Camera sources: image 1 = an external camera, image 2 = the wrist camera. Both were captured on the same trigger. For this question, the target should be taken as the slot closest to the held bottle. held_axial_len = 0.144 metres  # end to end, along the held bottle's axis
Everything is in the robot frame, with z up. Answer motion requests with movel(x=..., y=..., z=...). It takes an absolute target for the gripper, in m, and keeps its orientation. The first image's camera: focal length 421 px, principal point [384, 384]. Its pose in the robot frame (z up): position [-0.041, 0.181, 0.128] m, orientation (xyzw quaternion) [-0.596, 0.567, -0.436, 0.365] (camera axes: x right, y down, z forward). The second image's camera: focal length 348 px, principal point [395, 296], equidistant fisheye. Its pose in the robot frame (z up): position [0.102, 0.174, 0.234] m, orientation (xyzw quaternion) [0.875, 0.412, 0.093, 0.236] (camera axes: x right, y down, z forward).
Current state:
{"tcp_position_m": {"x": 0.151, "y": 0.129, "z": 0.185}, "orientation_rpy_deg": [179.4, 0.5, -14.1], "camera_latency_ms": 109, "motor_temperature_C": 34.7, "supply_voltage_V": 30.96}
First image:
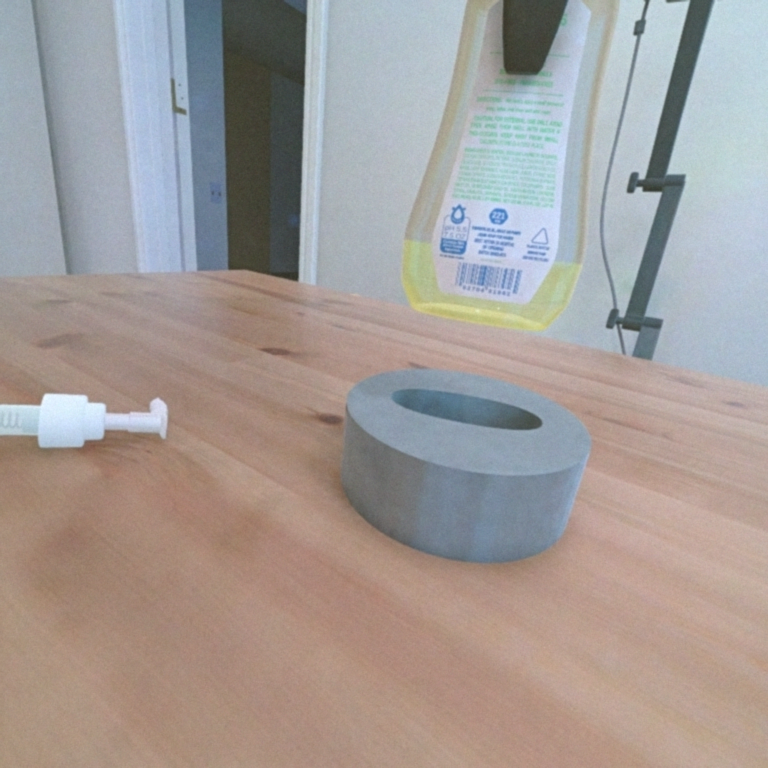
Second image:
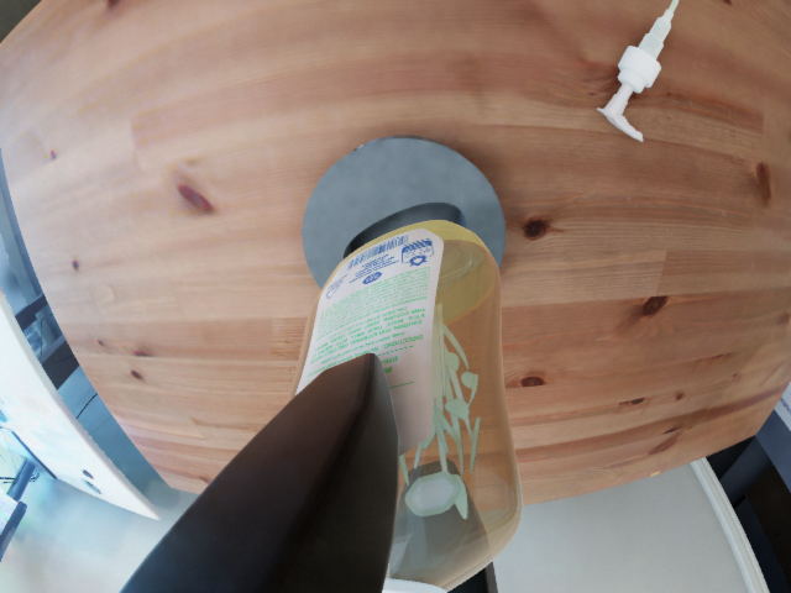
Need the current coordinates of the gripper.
{"x": 0.151, "y": 0.129, "z": 0.185}
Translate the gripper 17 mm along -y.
movel(x=0.151, y=0.112, z=0.185)
